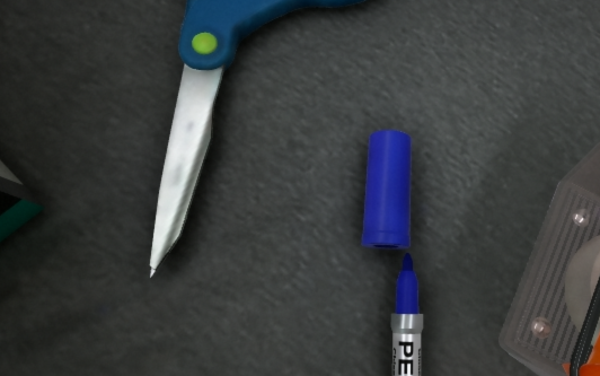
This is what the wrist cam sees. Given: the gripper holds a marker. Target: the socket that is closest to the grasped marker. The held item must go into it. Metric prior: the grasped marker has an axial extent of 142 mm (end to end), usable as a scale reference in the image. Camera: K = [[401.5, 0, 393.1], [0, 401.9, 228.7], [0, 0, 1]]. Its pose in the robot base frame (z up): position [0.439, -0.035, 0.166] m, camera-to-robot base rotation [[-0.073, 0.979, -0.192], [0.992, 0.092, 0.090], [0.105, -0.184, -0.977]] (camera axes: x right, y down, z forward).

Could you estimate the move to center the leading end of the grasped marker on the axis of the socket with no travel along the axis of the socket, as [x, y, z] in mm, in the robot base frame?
[0.2, -8.4, -2.8]
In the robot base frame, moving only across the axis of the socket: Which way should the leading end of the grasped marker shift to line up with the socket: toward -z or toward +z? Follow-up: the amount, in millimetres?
Hard to tell from this view: probably between 9.0 mm -z and 4.0 mm +z. A closer look or another angle would help.
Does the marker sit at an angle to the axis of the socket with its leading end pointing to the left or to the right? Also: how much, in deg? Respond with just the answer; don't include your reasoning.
1° left
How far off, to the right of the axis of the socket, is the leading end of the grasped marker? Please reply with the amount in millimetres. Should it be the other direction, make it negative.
8.6
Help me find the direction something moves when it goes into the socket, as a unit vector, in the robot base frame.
[-1.00, -0.03, 0.03]
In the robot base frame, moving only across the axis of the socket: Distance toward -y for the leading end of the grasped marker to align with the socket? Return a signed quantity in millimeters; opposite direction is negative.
8.4
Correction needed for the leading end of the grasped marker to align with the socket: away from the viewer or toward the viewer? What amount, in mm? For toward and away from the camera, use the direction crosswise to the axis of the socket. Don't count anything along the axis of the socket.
Can't tell exactly from this view: somewhere between 8.0 mm toward and 7.0 mm away. I'd look again from closer, or from another side.
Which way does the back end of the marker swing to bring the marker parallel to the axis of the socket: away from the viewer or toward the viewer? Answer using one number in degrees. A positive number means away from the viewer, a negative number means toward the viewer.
1
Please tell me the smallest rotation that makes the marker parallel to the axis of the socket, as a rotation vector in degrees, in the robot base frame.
[0, 1, -1]
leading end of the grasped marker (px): (407, 253)
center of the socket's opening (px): (385, 246)
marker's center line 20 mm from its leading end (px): (407, 305)
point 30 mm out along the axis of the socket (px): (382, 324)
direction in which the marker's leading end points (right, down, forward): [0.02, -0.98, 0.19]
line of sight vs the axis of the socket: 83°
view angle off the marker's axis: 83°
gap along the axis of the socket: 2.5 mm
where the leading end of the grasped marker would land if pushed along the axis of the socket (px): (407, 246)
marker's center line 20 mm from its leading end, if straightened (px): (405, 305)
